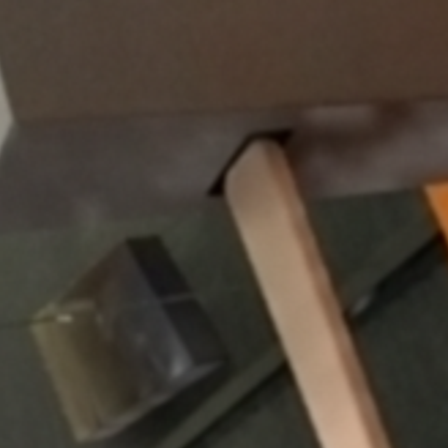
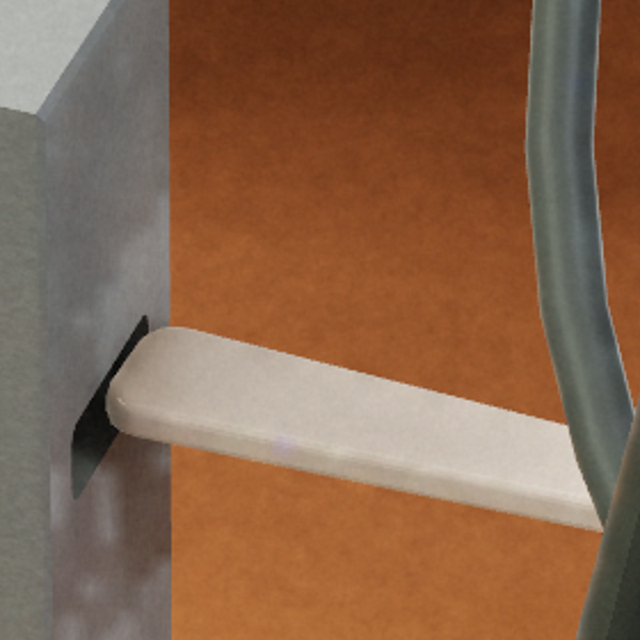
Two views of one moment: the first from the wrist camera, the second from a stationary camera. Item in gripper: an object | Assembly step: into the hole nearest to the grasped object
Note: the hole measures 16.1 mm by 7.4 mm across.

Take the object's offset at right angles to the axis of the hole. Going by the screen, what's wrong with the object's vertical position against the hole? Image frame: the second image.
It's high
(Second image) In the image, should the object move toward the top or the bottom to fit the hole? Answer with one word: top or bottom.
bottom
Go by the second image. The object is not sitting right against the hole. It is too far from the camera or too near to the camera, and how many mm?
Too far from the camera, by 0.9 mm.
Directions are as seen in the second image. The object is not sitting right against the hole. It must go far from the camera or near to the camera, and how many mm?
Near to the camera, by 0.9 mm.
